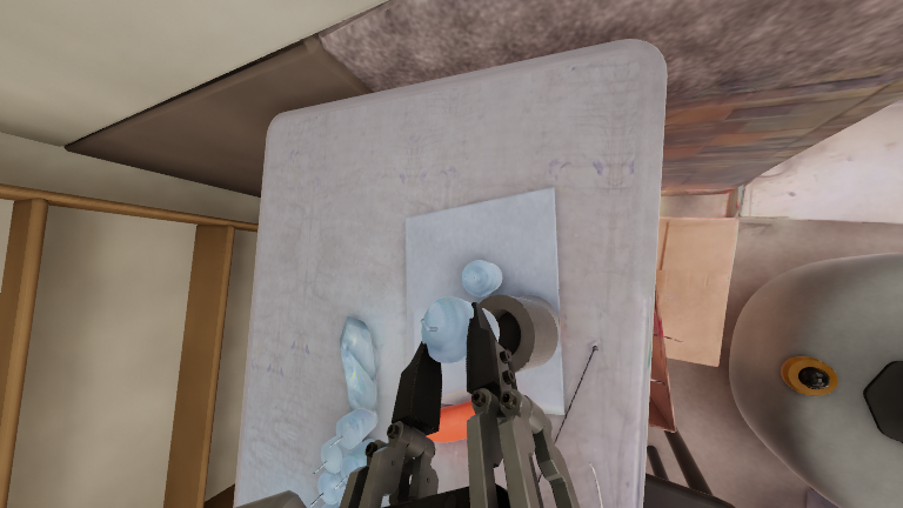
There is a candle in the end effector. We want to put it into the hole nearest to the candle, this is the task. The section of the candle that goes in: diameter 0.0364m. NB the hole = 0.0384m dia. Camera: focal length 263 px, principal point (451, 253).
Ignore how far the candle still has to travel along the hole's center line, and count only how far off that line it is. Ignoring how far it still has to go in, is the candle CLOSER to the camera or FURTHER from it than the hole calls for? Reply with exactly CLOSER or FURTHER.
CLOSER
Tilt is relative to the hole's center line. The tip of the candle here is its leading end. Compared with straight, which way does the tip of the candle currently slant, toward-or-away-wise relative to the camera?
Away from the camera
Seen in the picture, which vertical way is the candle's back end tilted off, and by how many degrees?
Up, 3°
